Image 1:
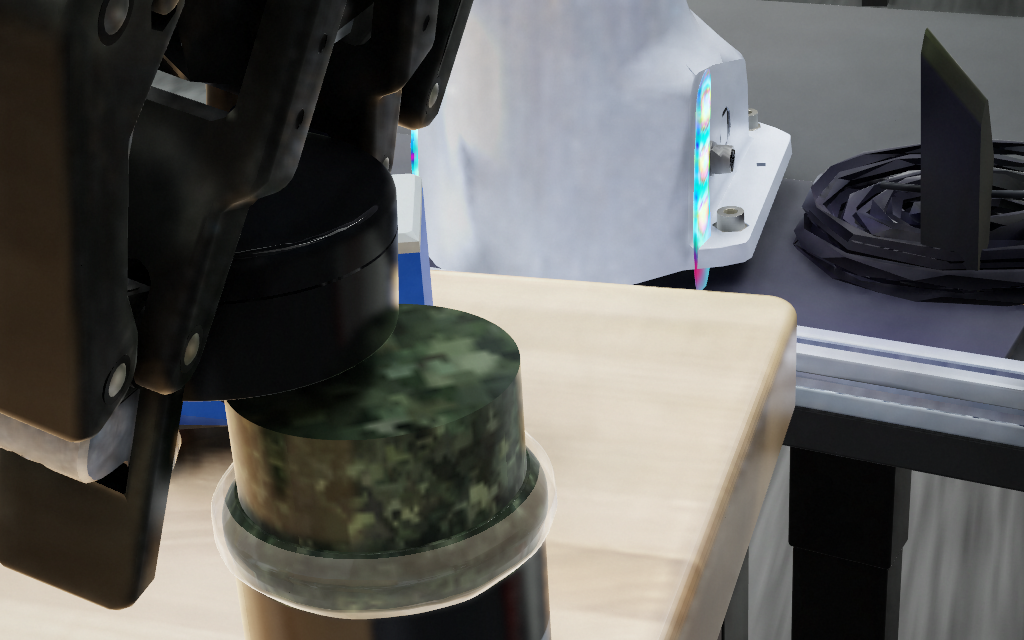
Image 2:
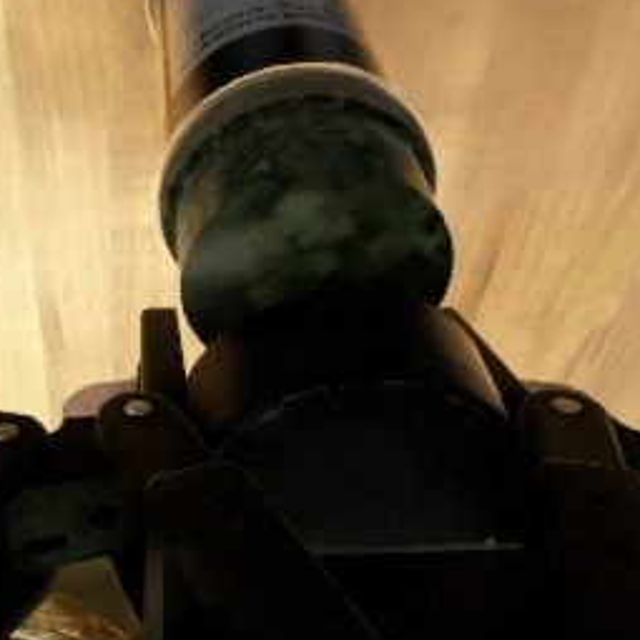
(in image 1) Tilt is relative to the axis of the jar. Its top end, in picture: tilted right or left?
right

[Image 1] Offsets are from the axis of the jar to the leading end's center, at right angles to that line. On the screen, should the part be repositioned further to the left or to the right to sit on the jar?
It should be repositioned further to the right.

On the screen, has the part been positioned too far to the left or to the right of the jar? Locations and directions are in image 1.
It has been positioned too far to the left.

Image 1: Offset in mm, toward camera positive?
-5.9 mm

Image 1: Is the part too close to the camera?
No.
